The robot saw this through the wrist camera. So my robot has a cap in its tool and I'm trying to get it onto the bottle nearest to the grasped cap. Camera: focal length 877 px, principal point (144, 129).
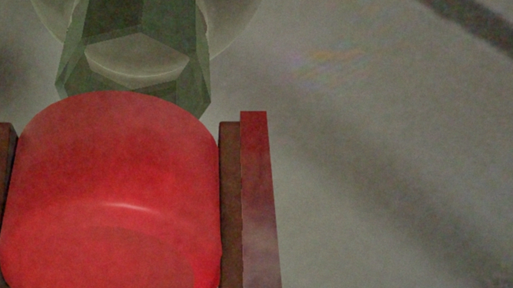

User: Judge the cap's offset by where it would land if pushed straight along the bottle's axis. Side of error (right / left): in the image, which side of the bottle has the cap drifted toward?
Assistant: Left
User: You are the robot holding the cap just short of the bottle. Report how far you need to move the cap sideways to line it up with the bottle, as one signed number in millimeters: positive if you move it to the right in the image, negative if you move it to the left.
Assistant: +1.2 mm
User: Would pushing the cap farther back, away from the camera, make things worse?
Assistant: Yes
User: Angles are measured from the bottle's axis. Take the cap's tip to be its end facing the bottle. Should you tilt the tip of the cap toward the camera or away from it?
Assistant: away
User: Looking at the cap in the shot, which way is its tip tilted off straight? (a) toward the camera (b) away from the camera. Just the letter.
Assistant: a
